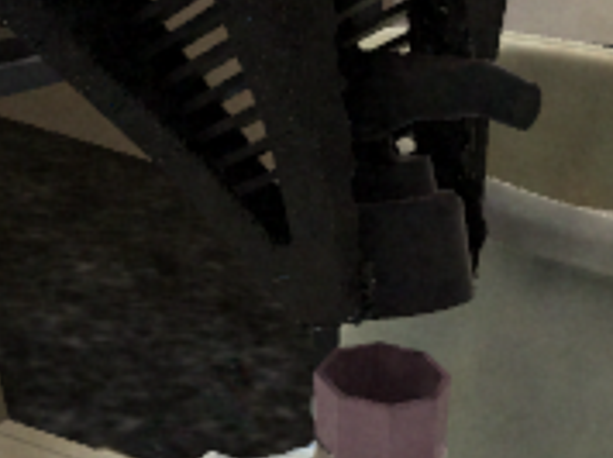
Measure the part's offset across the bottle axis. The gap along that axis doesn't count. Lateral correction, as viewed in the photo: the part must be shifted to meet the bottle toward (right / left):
Left
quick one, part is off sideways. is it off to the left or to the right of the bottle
to the right
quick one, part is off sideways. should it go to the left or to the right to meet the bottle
to the left
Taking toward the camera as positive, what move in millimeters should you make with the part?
7 mm
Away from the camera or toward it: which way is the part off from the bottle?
away
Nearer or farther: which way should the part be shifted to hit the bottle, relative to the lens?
Nearer
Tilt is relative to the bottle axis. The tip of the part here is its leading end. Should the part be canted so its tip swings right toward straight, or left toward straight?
Left
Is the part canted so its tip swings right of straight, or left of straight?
Right
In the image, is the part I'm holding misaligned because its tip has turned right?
Yes
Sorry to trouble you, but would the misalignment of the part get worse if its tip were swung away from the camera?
No
